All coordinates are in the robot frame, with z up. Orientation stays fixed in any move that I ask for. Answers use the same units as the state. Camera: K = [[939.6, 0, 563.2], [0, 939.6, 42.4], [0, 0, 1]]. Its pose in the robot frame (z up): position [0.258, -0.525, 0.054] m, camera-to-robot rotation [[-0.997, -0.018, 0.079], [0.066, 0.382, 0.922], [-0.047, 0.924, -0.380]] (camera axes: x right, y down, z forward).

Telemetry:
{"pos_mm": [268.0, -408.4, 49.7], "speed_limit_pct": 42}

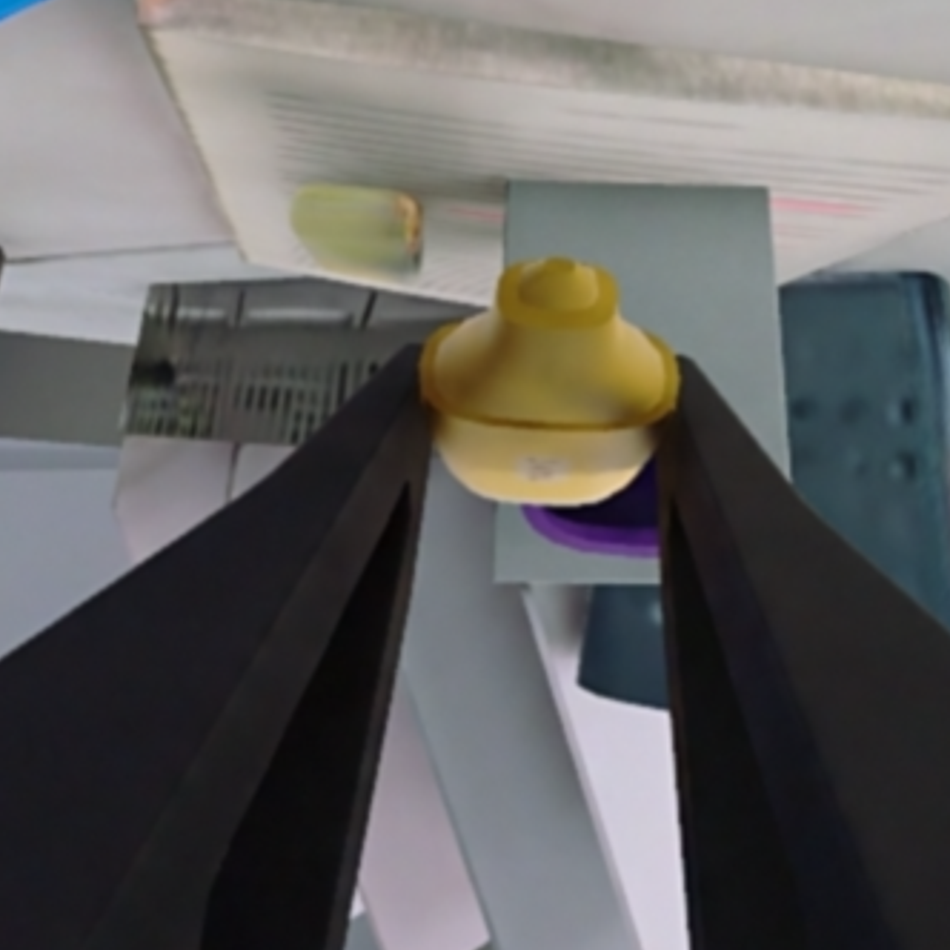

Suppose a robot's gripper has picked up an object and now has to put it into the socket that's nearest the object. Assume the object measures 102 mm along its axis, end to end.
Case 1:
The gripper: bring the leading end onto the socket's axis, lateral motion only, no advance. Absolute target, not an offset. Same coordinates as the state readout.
[251.7, -406.5, 52.7]
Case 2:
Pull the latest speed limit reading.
42%
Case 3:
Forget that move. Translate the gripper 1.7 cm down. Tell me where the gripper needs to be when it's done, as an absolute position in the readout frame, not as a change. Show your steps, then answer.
Now at [268.0, -408.4, 49.7]
Move by [0.0, 0.0, -17.0]
x: 268.0 + 0.0 = 268.0
y: -408.4 + 0.0 = -408.4
z: 49.7 - 17.0 = 32.7
Final answer: [268.0, -408.4, 32.7]
